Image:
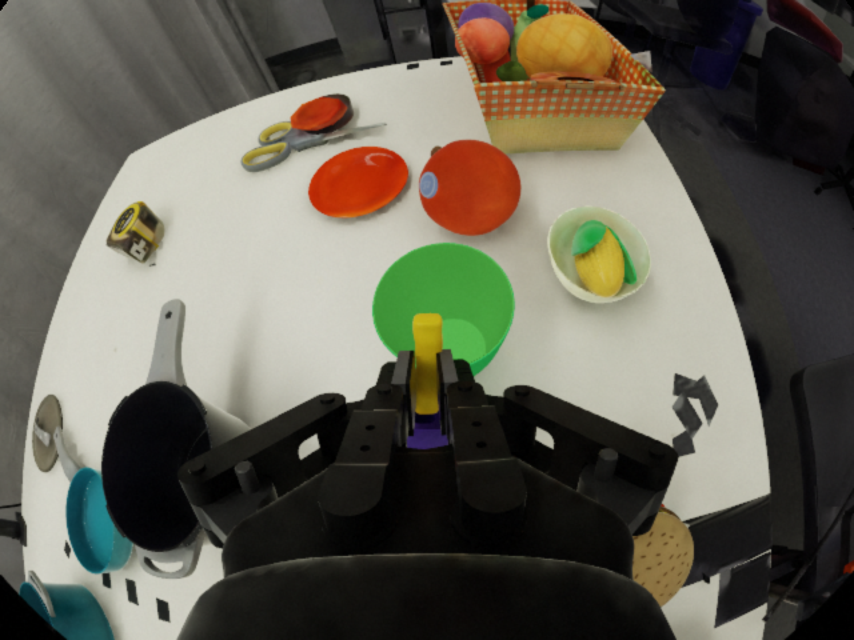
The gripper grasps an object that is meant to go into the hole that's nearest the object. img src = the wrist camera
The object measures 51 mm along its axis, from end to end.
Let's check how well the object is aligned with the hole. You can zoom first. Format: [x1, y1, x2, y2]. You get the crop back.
[350, 300, 490, 440]
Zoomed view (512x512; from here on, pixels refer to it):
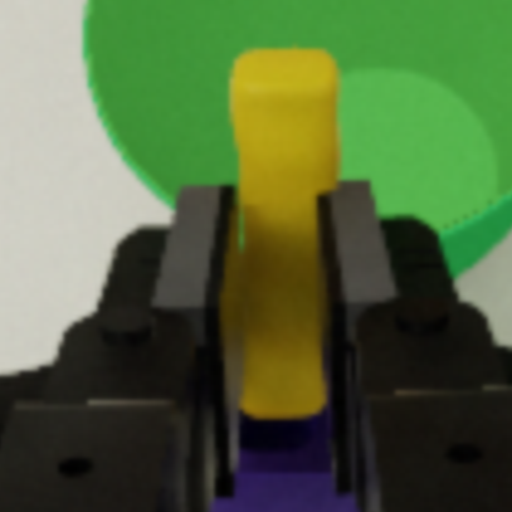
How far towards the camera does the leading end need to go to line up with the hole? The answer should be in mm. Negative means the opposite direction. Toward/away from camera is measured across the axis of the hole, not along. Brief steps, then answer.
Leading end at (282, 398), hole at (264, 421)
Gap along the axis ≈ 2.8 mm
Pushed straight in, it lands at (282, 412)
Its miss has a component of 8.6 px away from the camera
Scale that way ≈ 5.52 px/mm
Offset = 8.6 / 5.52 = 1.6 mm
So: 1.6
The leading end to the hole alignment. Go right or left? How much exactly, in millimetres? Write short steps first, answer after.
Leading end at (282, 398), hole at (264, 421)
Gap along the axis ≈ 2.8 mm
Pushed straight in, it lands at (282, 412)
Its miss has a component of 17.6 px right
Scale that way ≈ 7.39 px/mm
Offset = 17.6 / 7.39 = 2.4 mm
So: 2.4 mm left
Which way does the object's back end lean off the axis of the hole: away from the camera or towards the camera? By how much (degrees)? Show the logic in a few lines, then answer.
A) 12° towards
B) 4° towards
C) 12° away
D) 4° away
If it were straight, the object would be seen about 42° from end-on
It's seen about 46° from end-on
Its back end leans 46 - 42 = 4° away from the camera, so its leading end points towards the camera
So: D
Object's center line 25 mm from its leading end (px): (282, 252)
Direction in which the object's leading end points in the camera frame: [0.00, 0.87, 0.50]
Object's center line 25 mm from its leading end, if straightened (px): (281, 262)
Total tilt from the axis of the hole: 4°
